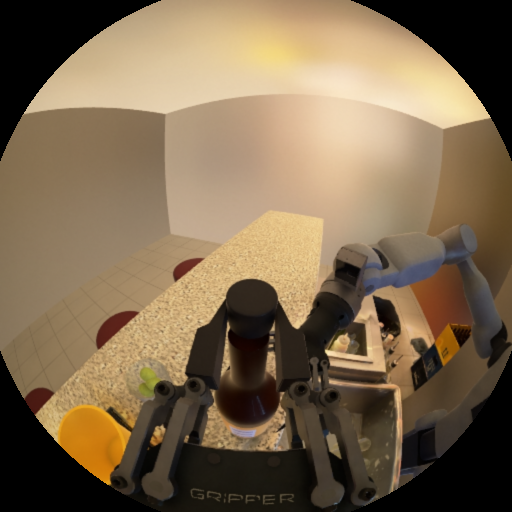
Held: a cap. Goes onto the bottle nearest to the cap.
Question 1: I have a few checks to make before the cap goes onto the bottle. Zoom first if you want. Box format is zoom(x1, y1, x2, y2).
zoom(180, 250, 300, 370)
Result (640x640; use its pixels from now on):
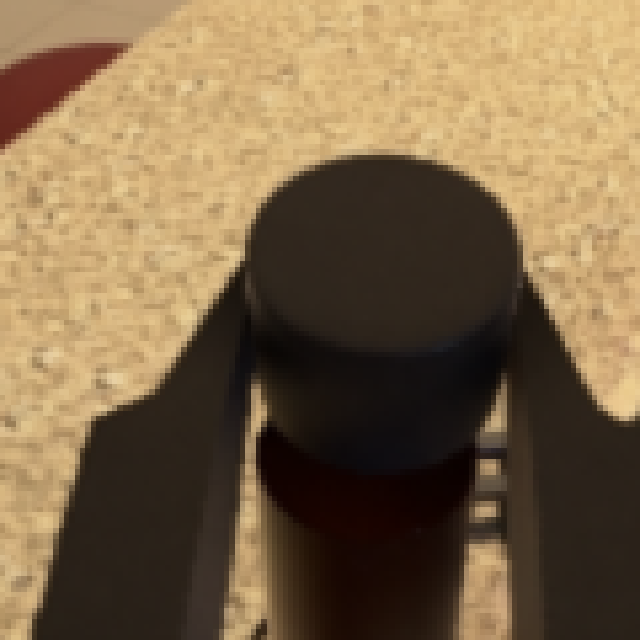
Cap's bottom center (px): (379, 369)
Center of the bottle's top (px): (367, 446)
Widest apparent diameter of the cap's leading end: 244 px
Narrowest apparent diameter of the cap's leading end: 193 px
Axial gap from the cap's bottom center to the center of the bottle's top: 0.005 m
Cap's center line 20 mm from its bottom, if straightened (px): (384, 250)
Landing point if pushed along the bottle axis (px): (378, 397)
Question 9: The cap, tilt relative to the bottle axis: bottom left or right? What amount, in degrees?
0°
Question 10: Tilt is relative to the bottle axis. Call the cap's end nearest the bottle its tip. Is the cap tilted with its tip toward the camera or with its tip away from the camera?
It's tilted 7° with its tip away from the camera.
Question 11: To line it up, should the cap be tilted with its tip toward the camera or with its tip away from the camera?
Tilt it 7° with its tip toward the camera.
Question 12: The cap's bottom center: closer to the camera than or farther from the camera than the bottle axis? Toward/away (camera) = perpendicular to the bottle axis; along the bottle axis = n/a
Farther
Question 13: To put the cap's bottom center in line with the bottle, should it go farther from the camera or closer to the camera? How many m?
Closer, 0.008 m
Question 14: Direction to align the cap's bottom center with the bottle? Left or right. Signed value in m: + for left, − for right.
+0.001
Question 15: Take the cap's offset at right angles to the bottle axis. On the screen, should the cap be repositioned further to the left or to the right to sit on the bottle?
It should be repositioned further to the left.
